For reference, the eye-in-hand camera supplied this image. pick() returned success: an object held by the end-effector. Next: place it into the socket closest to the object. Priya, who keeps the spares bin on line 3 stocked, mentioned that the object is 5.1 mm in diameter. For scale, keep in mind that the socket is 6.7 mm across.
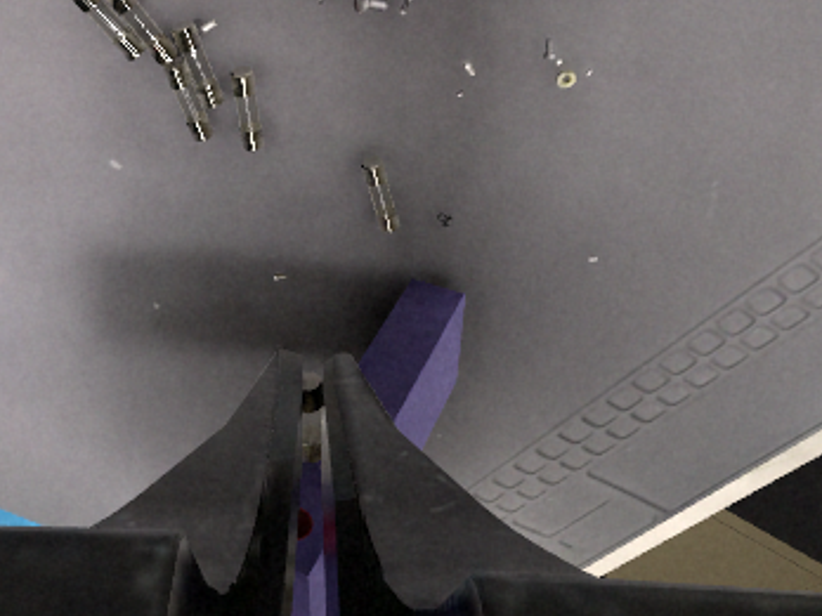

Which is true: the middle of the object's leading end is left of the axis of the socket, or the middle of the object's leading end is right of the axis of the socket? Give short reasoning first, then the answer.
Leading end at [310, 453], socket at [293, 523]
Gap along the axis ≈ 14.0 mm
Pushed straight in, it lands at [312, 499]
Its miss has a component of 20.2 px right
Scale that way ≈ 5.15 px/mm
Offset = 20.2 / 5.15 = 3.9 mm
Answer: Right

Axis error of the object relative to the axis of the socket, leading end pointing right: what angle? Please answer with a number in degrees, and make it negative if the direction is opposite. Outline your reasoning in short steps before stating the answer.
Leading end at [310, 453]
10 mm back along its center line: [309, 417]
If it were straight, that would be at [309, 417]
The difference has a component of 0.2 px right
At about 5.56 px/mm, that's 0.2 / 5.56 = 0.0 mm
Its tail end leans asin(0.0 / 10) = 0° that way
Answer: 0

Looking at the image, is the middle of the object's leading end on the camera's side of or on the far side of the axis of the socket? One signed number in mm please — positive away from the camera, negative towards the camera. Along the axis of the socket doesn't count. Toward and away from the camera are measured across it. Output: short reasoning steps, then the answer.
Leading end at [310, 453], socket at [293, 523]
Gap along the axis ≈ 14.0 mm
Pushed straight in, it lands at [312, 499]
Its miss has a component of 22.9 px away from the camera
Scale that way ≈ 4.47 px/mm
Offset = 22.9 / 4.47 = 5.1 mm
Answer: 5.1

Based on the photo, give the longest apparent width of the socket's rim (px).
35

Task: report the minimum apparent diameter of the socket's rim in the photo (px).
30

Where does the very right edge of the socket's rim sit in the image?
[311, 522]

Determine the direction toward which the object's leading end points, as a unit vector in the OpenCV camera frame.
[0.07, 0.81, 0.58]

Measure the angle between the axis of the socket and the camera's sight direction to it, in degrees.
34

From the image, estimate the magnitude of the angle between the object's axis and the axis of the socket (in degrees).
0
